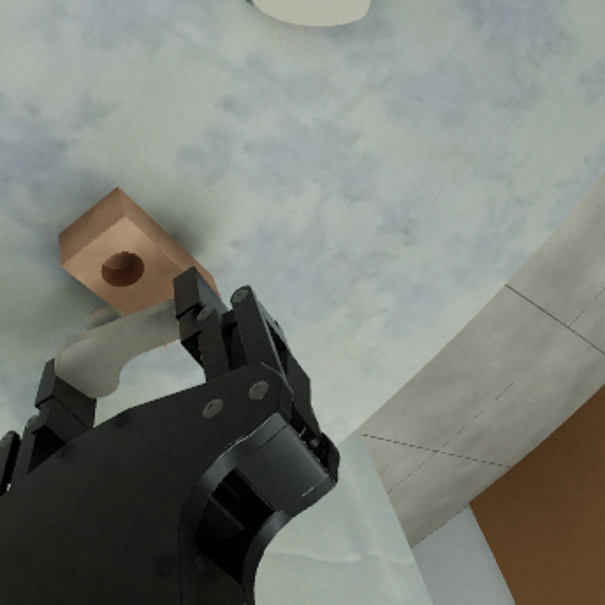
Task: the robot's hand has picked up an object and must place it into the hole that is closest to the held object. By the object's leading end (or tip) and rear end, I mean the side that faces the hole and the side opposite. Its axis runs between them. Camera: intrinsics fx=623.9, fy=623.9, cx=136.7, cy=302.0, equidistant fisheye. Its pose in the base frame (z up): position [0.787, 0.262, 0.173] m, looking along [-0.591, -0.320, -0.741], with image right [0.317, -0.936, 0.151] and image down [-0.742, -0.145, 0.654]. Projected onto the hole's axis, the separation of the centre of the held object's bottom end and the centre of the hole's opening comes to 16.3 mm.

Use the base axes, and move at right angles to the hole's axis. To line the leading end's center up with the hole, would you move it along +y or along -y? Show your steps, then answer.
Move right ≈ 8.5 mm, along [0.43, -0.90, 0.00]
Move to the far side ≈ -2.9 mm, along [-0.90, -0.43, 0.00]
y: 8.5 × -0.9 + -2.9 × -0.43 = -6.4 mm
Answer: -y
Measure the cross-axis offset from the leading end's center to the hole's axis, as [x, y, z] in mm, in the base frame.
[6.2, -6.4, 0.0]
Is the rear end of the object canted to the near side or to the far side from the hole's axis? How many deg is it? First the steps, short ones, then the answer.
If it were straight, the object would be seen about 43° from end-on
It's seen about 44° from end-on
Its rear end leans 44 - 43 = 1° to the far side, so its leading end points to the near side
Answer: far side, 1°
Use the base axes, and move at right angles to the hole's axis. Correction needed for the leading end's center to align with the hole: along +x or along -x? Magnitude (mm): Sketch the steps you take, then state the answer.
Move right ≈ 8.5 mm, along [0.43, -0.90, 0.00]
Move to the far side ≈ -2.9 mm, along [-0.90, -0.43, 0.00]
x: 8.5 × 0.43 + -2.9 × -0.9 = 6.3 mm
Answer: +x, 6.3 mm
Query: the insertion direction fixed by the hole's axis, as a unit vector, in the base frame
[0.00, 0.00, -1.00]
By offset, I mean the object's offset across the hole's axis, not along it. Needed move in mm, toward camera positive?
2.9 mm
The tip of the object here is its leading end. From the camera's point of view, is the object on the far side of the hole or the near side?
The far side
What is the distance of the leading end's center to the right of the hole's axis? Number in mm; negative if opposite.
-8.5
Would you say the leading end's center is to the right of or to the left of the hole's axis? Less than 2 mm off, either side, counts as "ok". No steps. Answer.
left
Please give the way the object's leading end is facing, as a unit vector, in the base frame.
[0.01, 0.01, -1.00]
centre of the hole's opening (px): (122, 269)
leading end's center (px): (103, 315)
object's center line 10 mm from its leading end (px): (108, 339)
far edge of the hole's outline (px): (125, 286)
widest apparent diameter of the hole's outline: 44 px
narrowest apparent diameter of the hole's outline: 34 px
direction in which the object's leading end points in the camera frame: [-0.16, -0.66, 0.73]
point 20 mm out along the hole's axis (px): (131, 311)
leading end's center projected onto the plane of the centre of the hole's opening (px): (98, 281)
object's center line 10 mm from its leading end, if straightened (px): (107, 338)
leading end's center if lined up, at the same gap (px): (130, 303)
